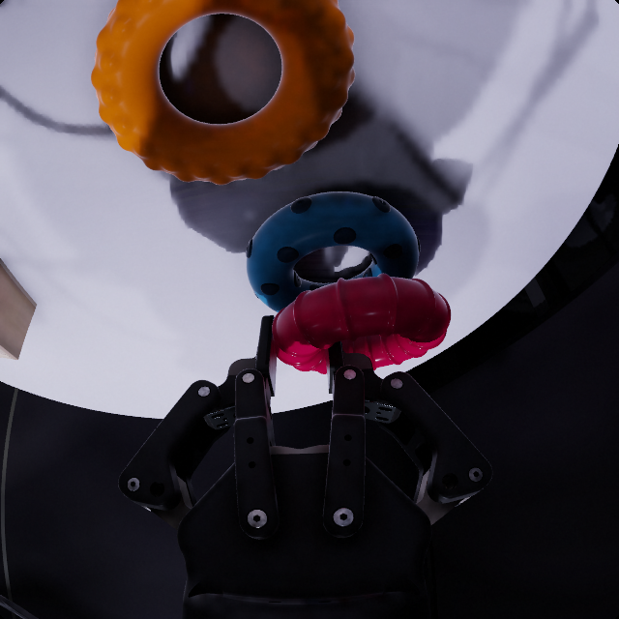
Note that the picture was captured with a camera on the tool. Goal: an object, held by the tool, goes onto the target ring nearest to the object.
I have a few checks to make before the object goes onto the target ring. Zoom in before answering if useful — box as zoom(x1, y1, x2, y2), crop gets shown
zoom(130, 100, 440, 410)
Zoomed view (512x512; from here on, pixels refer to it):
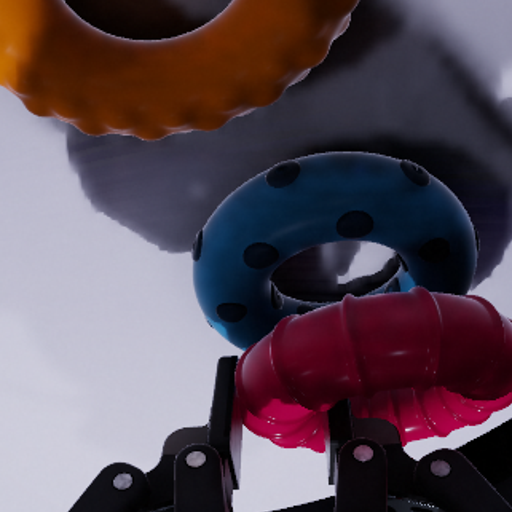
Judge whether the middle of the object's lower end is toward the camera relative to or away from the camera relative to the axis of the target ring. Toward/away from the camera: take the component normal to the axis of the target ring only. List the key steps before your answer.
Leading end at [376, 346], target ring at [343, 309]
Gap along the axis ≈ 7.7 mm
Pushed straight on, it lands at [372, 327]
Its miss has a component of 23.3 px away from the camera
Scale that way ≈ 1.74 px/mm
Offset = 23.3 / 1.74 = 13.4 mm
Final answer: away
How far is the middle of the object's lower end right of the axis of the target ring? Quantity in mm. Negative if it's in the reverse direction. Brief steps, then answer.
Leading end at [376, 346], target ring at [343, 309]
Gap along the axis ≈ 7.7 mm
Pushed straight on, it lands at [372, 327]
Its miss has a component of 26.1 px right
Scale that way ≈ 3.06 px/mm
Offset = 26.1 / 3.06 = 8.5 mm
Final answer: 8.5
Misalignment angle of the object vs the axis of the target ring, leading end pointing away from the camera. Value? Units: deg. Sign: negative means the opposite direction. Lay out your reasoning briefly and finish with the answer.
Leading end at [376, 346]
20 mm back along its center line: [385, 404]
If it were straight, that would be at [387, 400]
The difference has a component of 3.7 px away from the camera
At about 1.33 px/mm, that's 3.7 / 1.33 = 2.8 mm
Its back end leans asin(2.8 / 20) = 8° that way, so its leading end points toward the camera
Final answer: -8
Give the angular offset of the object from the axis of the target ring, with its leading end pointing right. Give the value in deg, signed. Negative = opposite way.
2
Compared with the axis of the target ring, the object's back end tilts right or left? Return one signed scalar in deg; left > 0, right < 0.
2
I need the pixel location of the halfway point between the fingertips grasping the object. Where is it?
[280, 373]
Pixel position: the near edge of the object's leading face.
[368, 285]
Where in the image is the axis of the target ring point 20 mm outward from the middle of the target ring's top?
[352, 363]
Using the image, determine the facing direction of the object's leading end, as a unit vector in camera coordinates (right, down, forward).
[-0.08, -0.91, 0.41]
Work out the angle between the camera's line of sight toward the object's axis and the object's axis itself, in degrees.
67
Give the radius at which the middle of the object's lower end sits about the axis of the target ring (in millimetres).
15.8
